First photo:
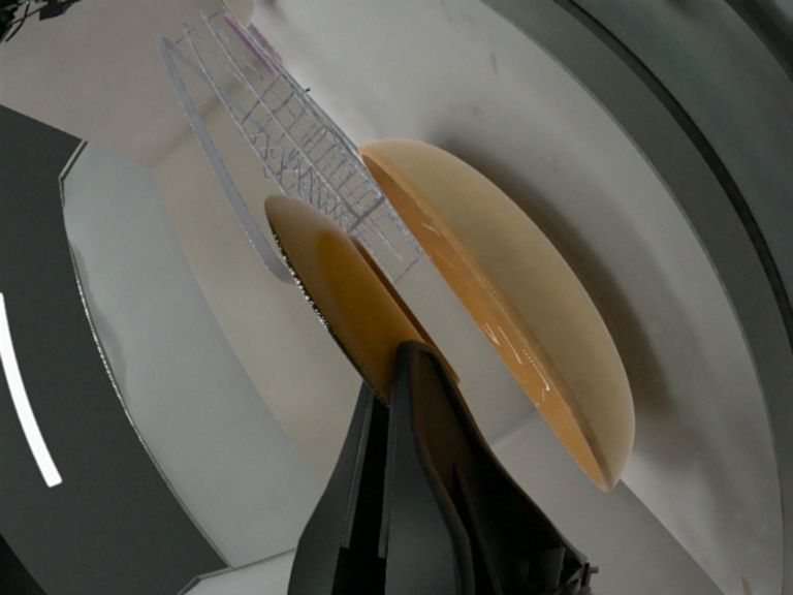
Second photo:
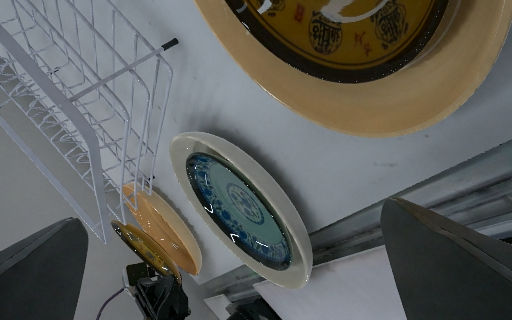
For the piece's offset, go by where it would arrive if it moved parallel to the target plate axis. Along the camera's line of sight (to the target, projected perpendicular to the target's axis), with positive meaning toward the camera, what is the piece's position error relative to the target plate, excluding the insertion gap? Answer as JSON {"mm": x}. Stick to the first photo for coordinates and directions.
{"mm": 15.1}
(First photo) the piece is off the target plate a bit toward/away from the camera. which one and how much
toward, 15.1 mm
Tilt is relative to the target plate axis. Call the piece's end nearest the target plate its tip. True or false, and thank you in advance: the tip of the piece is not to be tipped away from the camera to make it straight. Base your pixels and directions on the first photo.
True
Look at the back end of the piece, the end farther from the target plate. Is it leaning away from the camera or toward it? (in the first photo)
Toward it
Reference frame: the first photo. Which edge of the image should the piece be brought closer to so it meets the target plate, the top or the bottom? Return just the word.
bottom
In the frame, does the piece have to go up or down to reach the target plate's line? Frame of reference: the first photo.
It has to go down in the frame.
